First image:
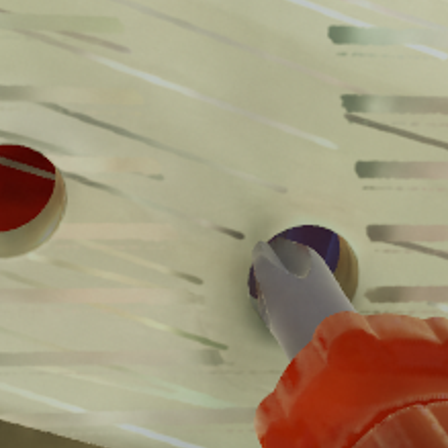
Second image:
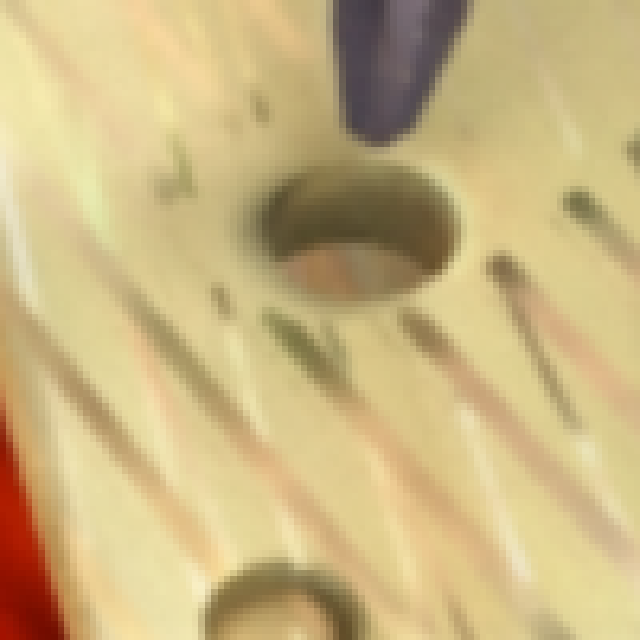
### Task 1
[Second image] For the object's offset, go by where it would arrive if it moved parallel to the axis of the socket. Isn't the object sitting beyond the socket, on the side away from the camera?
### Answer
Yes
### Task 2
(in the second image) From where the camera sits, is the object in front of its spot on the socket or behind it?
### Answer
behind
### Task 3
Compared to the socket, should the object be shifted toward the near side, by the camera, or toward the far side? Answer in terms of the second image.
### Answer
Toward the near side, 7.2 mm.
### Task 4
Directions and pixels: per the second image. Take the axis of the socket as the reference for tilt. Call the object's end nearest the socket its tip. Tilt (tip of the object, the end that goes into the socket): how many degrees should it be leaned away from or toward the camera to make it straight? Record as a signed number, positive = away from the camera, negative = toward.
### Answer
4°
